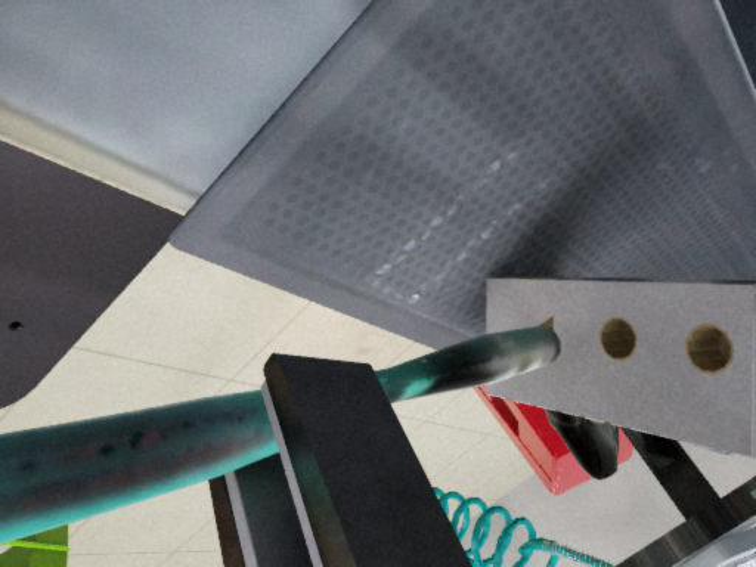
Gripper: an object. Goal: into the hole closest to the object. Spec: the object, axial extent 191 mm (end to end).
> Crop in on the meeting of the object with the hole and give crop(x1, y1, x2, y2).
crop(350, 190, 650, 490)
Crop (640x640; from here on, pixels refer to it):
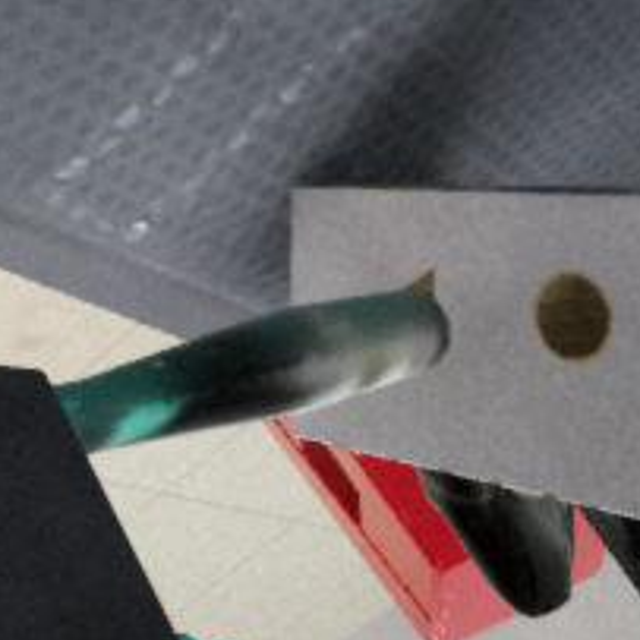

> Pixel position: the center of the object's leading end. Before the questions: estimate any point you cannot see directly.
(411, 331)

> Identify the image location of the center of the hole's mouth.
(572, 317)

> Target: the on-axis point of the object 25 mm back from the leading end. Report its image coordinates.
(314, 353)

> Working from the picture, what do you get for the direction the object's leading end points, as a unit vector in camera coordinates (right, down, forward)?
[0.63, -0.04, 0.77]

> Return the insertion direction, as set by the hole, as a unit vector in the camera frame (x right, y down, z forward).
[0.85, -0.02, 0.53]

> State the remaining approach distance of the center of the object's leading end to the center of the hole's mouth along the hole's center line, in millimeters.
32 mm

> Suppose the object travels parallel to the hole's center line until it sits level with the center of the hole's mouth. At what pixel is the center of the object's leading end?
(573, 316)

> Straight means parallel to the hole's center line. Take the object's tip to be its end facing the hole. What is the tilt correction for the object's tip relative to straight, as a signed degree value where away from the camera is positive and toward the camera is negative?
-18°

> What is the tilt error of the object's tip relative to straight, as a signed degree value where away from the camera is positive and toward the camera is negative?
+18°

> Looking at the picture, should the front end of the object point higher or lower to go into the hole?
lower

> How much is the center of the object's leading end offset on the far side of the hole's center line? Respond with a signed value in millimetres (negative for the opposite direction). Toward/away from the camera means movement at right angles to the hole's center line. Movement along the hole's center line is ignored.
0
